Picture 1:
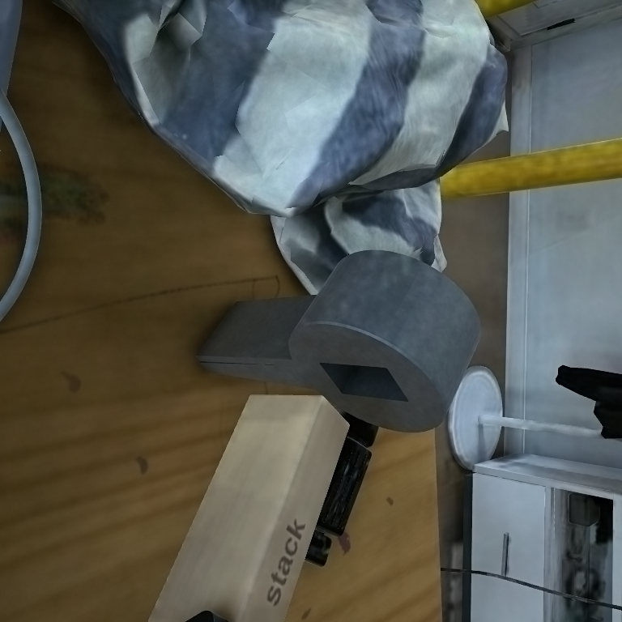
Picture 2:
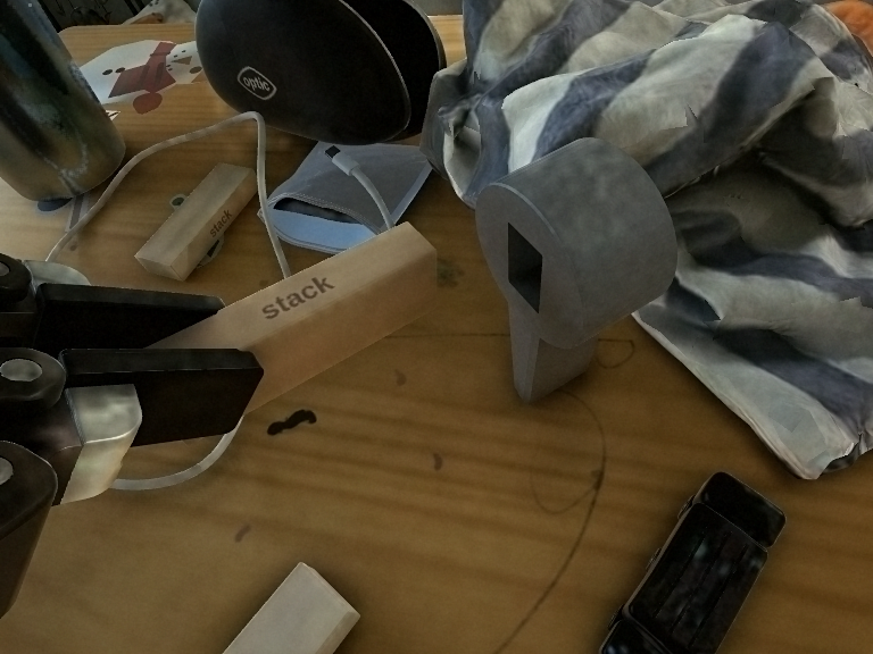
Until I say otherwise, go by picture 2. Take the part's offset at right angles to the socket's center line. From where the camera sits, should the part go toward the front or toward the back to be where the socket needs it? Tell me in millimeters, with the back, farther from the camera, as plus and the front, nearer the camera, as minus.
-9.3 mm
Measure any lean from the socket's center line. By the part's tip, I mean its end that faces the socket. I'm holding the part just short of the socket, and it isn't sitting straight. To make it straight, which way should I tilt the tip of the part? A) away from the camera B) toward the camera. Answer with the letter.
B
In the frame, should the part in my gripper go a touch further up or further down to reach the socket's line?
down
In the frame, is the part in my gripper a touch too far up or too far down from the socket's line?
up
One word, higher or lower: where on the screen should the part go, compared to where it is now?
lower
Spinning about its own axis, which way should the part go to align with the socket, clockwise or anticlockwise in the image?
It should go anticlockwise.
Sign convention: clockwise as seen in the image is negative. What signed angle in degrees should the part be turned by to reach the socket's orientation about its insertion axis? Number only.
2
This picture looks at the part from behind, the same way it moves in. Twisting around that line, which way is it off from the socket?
Clockwise.
